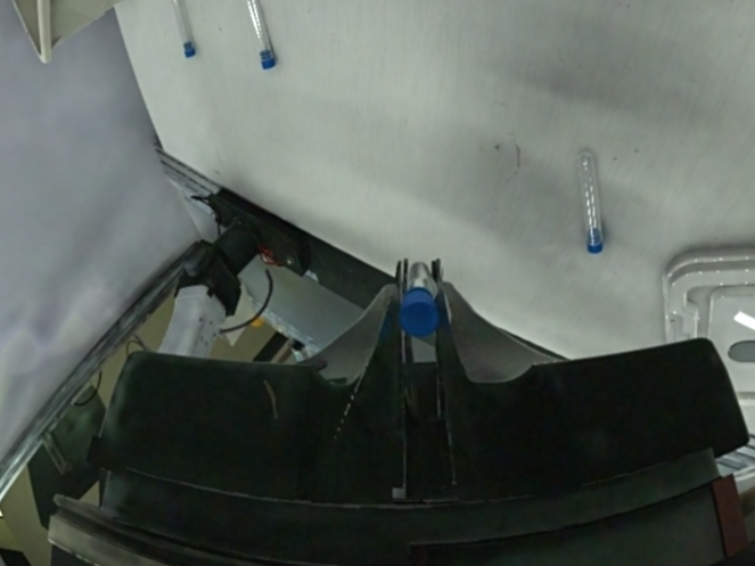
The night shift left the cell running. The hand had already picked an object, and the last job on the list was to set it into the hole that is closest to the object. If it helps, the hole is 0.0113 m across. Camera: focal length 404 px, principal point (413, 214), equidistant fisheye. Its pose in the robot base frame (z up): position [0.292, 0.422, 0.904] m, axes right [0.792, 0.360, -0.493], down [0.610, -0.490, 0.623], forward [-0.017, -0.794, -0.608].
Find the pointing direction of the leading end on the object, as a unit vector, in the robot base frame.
[-0.15, -0.68, -0.72]
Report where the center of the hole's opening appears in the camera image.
(422, 290)
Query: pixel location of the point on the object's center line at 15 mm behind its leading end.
(419, 317)
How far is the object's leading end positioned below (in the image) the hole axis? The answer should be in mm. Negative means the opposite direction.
-0.3
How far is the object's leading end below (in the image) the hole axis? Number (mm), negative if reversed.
-0.3
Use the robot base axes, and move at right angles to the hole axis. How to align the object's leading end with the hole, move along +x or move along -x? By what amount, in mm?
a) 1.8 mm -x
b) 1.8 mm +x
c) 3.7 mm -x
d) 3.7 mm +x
b
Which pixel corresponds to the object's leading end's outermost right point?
(433, 298)
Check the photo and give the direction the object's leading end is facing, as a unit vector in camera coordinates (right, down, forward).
[-0.01, -0.21, 0.98]
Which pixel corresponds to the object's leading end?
(418, 298)
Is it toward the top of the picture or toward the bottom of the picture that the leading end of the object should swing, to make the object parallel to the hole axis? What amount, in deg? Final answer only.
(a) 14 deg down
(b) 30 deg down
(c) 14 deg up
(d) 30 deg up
a
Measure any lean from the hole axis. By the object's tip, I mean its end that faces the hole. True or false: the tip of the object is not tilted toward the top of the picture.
False
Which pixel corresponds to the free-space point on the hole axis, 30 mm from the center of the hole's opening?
(424, 304)
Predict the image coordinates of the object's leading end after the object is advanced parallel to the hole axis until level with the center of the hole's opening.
(417, 289)
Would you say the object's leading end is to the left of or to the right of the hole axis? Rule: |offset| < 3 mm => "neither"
neither
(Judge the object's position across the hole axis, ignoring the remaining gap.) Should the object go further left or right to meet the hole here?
right
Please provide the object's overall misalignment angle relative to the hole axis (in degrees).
14 deg
